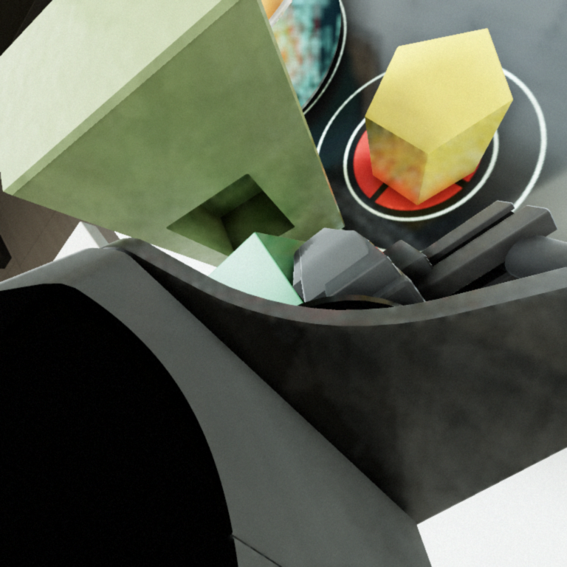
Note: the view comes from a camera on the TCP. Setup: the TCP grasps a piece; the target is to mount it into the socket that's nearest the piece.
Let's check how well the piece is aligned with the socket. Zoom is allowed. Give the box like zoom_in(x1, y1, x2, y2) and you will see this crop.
zoom_in(90, 70, 370, 350)
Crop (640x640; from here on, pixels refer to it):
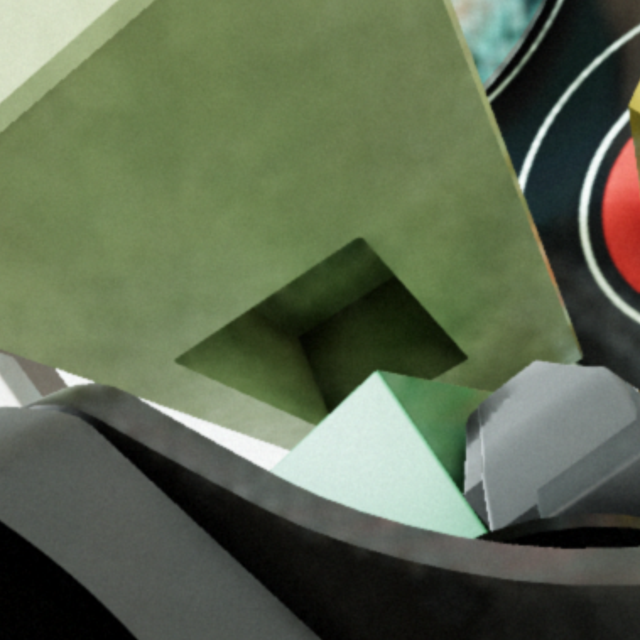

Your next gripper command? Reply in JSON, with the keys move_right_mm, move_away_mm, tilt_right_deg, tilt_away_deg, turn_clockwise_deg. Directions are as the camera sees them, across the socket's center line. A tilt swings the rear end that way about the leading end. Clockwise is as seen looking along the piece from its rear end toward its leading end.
{"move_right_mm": -0.5, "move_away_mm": -0.3, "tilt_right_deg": -10, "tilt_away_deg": -5, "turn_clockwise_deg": 10}

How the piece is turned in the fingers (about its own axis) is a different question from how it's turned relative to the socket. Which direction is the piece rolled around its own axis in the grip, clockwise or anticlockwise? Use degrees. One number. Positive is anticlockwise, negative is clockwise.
7
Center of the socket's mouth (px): (345, 359)
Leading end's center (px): (383, 440)
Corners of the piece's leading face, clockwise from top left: (229, 505), (376, 367), (498, 391), (387, 483)
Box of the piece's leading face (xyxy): [229, 367, 498, 505]
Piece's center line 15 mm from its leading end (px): (441, 528)
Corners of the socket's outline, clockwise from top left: (171, 361), (360, 235), (469, 358), (336, 435)
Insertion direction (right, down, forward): [-0.39, -0.88, 0.28]
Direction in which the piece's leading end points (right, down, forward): [-0.55, -0.81, 0.18]
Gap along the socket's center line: 14 mm
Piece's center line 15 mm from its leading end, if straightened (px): (423, 535)
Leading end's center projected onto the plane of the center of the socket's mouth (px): (349, 359)
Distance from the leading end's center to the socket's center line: 1 mm
